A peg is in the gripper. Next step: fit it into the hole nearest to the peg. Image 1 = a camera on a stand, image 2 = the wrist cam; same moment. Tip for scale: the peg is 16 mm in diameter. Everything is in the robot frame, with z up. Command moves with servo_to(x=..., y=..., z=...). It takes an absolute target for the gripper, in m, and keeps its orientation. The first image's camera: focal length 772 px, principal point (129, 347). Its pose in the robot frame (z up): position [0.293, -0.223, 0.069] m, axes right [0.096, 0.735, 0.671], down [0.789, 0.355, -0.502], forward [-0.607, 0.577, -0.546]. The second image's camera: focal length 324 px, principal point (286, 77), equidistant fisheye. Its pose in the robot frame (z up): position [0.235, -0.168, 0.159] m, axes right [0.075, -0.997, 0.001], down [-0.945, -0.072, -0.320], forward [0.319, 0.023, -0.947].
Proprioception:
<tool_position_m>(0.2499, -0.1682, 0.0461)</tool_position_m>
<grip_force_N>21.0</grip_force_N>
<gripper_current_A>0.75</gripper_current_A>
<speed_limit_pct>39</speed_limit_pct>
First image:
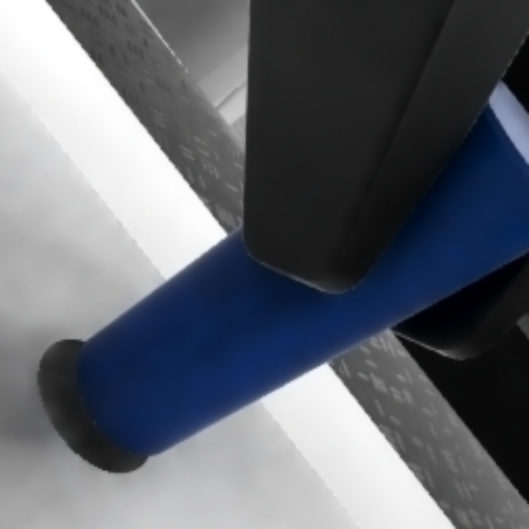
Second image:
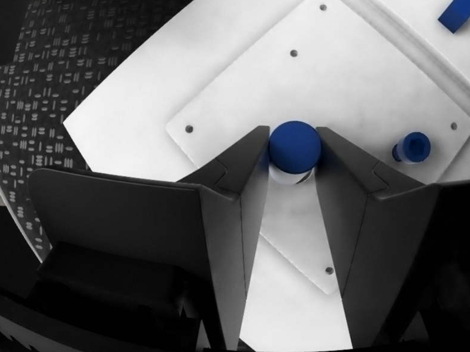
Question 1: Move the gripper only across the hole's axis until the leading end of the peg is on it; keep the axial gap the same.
servo_to(x=0.2515, y=-0.1714, z=0.0461)
